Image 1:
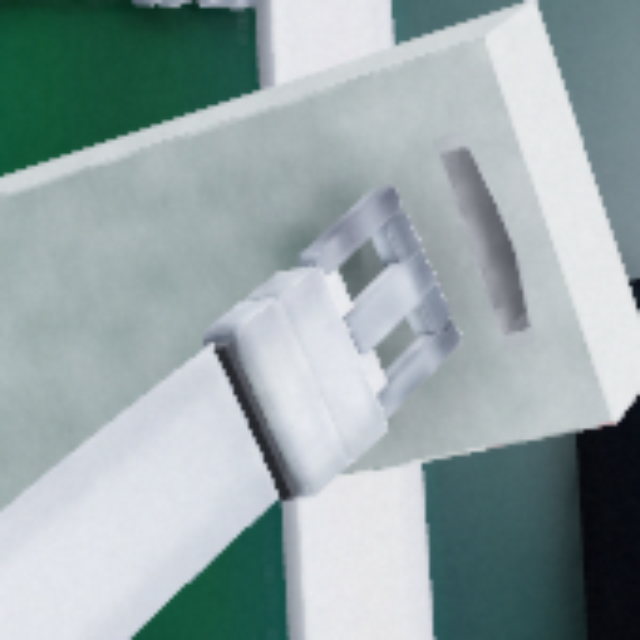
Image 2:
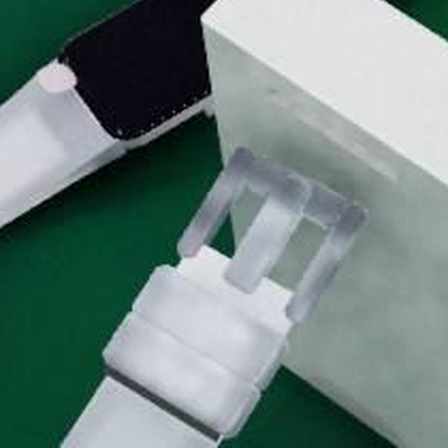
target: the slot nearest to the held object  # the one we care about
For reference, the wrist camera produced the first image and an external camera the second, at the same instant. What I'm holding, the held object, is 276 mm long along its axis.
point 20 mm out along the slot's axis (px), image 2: [235, 239]
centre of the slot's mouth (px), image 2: [330, 131]
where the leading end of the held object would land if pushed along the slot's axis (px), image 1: [440, 249]
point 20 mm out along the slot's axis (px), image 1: [426, 302]
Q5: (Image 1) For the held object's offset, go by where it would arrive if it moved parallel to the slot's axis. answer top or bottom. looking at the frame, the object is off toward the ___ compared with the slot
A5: bottom
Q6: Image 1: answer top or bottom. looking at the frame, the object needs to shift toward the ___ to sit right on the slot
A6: top
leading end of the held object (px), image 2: [307, 175]
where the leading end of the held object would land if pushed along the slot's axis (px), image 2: [329, 150]
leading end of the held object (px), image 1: [426, 263]
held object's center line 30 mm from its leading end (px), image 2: [183, 362]
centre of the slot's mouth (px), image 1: [490, 240]
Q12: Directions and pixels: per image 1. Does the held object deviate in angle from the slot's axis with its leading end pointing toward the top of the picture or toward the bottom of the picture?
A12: up
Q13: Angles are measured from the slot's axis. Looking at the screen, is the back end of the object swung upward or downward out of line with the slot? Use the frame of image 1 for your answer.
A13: downward
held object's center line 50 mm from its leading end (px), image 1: [168, 484]
